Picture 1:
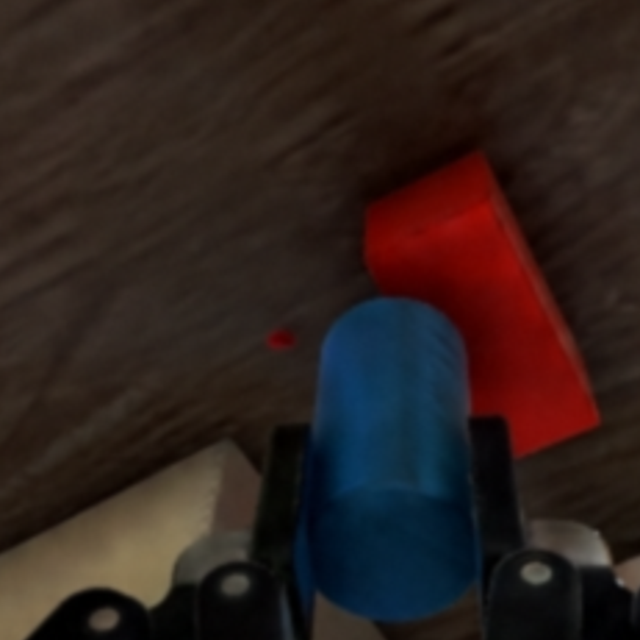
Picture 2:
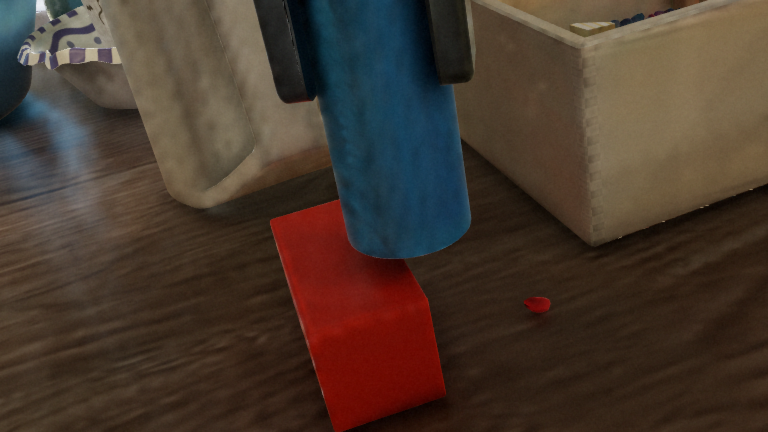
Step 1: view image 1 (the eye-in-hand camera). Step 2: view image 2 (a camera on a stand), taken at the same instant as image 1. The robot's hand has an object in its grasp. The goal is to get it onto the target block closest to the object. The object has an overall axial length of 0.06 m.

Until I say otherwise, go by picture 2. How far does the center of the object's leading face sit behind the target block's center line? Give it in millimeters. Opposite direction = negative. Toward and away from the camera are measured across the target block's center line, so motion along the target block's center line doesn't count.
-6
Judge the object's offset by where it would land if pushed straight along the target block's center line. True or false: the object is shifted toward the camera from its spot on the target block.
True
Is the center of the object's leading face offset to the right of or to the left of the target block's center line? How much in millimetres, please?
18 mm right
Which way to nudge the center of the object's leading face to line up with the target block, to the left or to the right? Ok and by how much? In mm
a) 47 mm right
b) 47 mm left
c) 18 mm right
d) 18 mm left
d
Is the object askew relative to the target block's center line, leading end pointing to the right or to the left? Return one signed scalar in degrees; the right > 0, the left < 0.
-1
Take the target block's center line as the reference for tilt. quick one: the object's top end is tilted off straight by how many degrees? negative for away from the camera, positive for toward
-3°
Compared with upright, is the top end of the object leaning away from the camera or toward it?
away
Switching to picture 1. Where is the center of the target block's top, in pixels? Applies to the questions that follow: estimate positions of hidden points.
(485, 346)
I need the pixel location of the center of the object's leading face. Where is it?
(393, 359)
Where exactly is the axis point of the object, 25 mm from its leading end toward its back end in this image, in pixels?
(392, 431)
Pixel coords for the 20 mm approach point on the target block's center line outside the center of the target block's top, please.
(492, 396)
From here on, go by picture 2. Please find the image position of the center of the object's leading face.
(409, 228)
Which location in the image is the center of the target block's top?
(339, 253)
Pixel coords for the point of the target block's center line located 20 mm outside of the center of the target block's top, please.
(321, 182)
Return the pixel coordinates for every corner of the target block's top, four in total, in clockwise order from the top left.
(268, 218), (364, 190), (429, 297), (306, 336)
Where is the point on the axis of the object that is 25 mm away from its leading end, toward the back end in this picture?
(392, 130)
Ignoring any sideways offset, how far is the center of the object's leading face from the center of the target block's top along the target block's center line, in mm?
6 mm
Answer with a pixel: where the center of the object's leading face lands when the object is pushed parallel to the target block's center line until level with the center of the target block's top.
(413, 251)
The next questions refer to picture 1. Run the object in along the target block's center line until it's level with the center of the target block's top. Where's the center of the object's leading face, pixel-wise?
(393, 343)
